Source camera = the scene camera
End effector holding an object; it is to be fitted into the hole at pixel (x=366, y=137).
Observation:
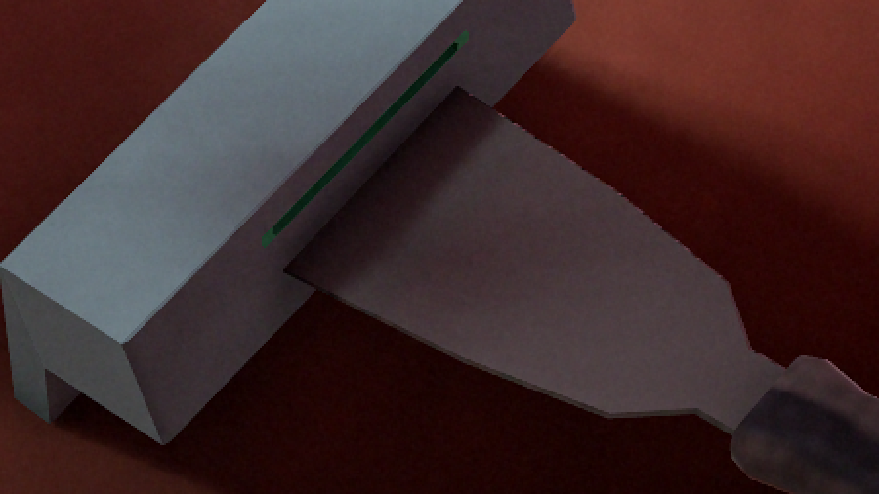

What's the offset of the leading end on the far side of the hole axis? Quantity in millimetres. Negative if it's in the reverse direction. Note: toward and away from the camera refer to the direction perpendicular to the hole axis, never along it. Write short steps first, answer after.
Leading end at [371, 177], hole at [366, 137]
Gap along the axis ≈ 1.4 mm
Pushed straight in, it lands at [365, 174]
Its miss has a component of 18.0 px to the far side
Scale that way ≈ 2.87 px/mm
Offset = 18.0 / 2.87 = 6.3 mm
Final answer: 6.3

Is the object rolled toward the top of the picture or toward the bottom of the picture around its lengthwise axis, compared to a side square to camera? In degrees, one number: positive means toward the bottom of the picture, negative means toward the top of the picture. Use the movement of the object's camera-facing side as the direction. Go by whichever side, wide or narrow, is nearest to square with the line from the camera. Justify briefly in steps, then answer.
Across its leading end, its midline runs from [282, 272] to [458, 85]
Square to the camera, that would run from [302, 296] to [440, 58]
So it's rolled about 25° toward the top of the picture
Final answer: -25
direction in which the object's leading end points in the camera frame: [-0.75, -0.44, 0.50]
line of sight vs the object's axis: 59°
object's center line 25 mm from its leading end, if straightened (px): [475, 238]
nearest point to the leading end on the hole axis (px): [372, 140]
